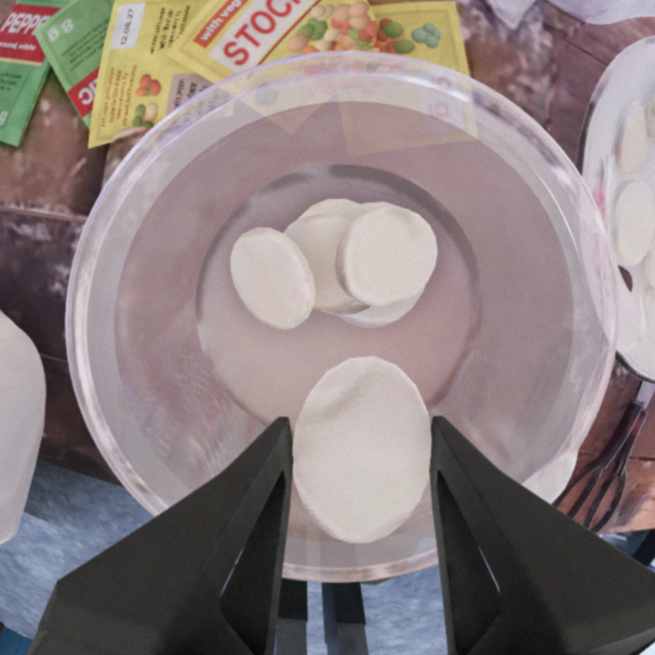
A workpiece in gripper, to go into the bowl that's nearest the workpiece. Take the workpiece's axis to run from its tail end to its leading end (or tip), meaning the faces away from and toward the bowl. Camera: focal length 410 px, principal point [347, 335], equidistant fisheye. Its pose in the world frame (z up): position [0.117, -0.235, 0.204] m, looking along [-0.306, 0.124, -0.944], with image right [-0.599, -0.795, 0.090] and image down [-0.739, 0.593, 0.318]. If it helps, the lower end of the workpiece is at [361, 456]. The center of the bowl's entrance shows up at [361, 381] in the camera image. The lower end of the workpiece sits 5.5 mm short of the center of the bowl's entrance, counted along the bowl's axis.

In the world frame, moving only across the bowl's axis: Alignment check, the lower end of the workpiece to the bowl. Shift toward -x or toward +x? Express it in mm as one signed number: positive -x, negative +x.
-17.0
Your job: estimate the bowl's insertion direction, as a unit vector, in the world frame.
[0.00, 0.00, -1.00]
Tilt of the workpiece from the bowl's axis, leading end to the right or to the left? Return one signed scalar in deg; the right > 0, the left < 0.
10
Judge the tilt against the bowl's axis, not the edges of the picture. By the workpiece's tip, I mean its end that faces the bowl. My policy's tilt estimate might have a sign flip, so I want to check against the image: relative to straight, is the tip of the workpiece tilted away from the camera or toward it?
The tip is tilted away from the camera.
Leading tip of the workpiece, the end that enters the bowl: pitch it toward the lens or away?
Toward the lens
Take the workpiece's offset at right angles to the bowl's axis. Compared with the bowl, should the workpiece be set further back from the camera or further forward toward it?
Further forward
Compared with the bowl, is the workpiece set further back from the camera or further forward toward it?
Further back
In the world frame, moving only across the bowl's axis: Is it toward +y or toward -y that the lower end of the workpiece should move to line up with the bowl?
-y
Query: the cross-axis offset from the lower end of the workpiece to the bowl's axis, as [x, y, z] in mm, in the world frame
[17.0, -13.3, 0.0]
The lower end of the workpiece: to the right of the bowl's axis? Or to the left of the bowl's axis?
left
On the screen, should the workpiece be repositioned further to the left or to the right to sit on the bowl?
It should be repositioned further to the right.
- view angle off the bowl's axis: 26°
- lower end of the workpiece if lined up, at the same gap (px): [363, 390]
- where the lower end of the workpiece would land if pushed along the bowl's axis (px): [359, 445]
